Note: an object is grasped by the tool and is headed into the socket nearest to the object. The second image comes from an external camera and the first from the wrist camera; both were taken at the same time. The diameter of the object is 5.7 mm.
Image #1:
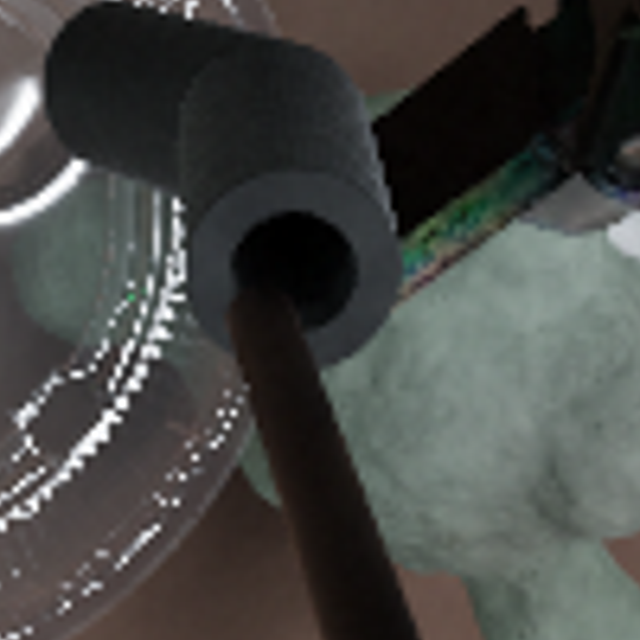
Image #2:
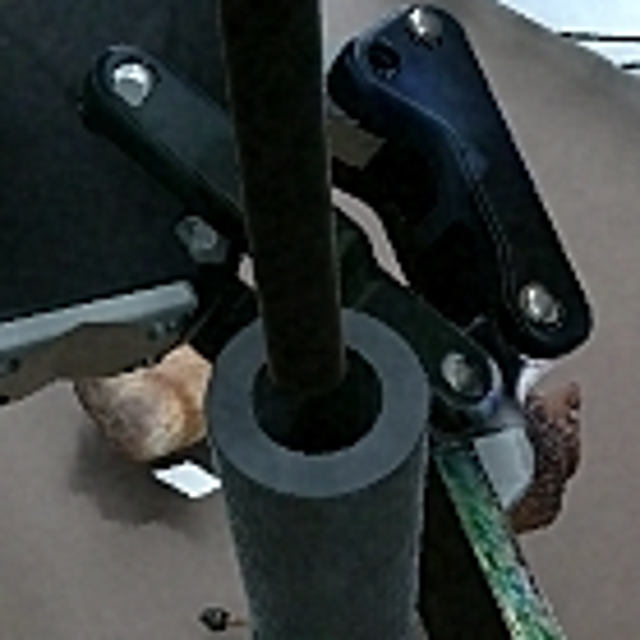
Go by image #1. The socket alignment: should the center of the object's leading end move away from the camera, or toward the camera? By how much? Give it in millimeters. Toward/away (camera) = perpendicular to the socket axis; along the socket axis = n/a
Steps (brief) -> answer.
Image #1: leading end at [261, 318], socket at [294, 272]
Image #2: leading end at [308, 366], socket at [316, 396]
Let g be the gap along the axis, d the offset away from image #1's camera, and s the offset to the right in image #1
s ≈ -3.2 mm
In image #1 it looks 3.3 mm out along the axis: 0.32 g + 0.95 d + 0.02 s = 3.3
In image #2 it looks 2.2 mm out along the axis: 0.53 g - 0.24 d + 0.81 s = 2.2
Solving: g = 9.2 mm, d = 0.4 mm
=> Toward, 0.4 mm
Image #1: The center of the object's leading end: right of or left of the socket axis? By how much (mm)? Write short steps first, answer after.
Leading end at [261, 318], socket at [294, 272]
Gap along the axis ≈ 9.3 mm
Pushed straight in, it lands at [256, 282]
Its miss has a component of 38.1 px left
Scale that way ≈ 11.76 px/mm
Offset = 38.1 / 11.76 = 3.2 mm
=> Left, 3.2 mm
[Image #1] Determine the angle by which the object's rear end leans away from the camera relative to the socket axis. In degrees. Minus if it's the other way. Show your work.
Leading end at [261, 318]
50 mm back along its center line: [325, 506]
If it were straight, that would be at [288, 555]
The difference has a component of 42.3 px toward the camera
At about 13.46 px/mm, that's 42.3 / 13.46 = 3.1 mm
Its rear end leans asin(3.1 / 50) = 4° that way, so its leading end points away from the camera
=> -4
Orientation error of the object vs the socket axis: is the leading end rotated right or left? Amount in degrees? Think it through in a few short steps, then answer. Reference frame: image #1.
Leading end at [261, 318]
50 mm back along its center line: [325, 506]
If it were straight, that would be at [288, 555]
The difference has a component of 43.0 px right
At about 14.63 px/mm, that's 43.0 / 14.63 = 2.9 mm
Its rear end leans asin(2.9 / 50) = 3° that way, so its leading end points left
=> Left, 3 degrees
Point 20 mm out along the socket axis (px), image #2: [308, 239]
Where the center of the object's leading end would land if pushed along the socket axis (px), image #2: [312, 430]
